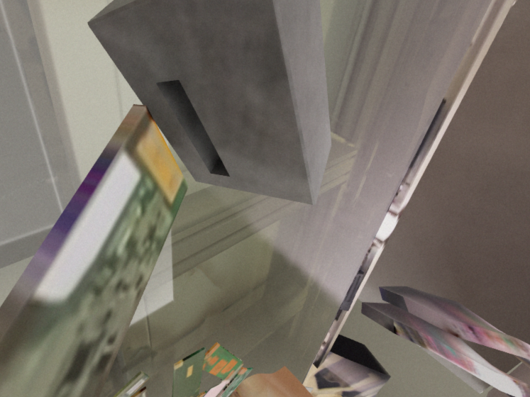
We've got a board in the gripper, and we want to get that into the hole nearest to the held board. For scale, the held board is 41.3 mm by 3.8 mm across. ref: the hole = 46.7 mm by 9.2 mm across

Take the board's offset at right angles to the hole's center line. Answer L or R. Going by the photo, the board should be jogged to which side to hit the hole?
R
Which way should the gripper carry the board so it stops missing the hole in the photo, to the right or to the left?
It should carry it to the right.
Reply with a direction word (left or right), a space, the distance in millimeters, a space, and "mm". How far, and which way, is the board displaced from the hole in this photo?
left 5.8 mm
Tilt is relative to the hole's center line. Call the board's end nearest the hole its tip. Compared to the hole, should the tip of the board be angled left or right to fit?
Right.
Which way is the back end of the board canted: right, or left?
It's canted right.
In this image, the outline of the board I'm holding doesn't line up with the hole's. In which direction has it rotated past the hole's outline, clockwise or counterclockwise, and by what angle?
Clockwise, 12°.
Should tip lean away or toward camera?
toward
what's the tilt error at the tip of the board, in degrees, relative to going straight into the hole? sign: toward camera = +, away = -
-2°
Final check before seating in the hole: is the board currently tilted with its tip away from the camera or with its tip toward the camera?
It is tilted with its tip 2° away from the camera.
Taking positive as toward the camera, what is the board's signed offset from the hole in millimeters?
+5.0 mm
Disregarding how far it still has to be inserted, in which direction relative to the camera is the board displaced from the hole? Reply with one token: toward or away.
toward
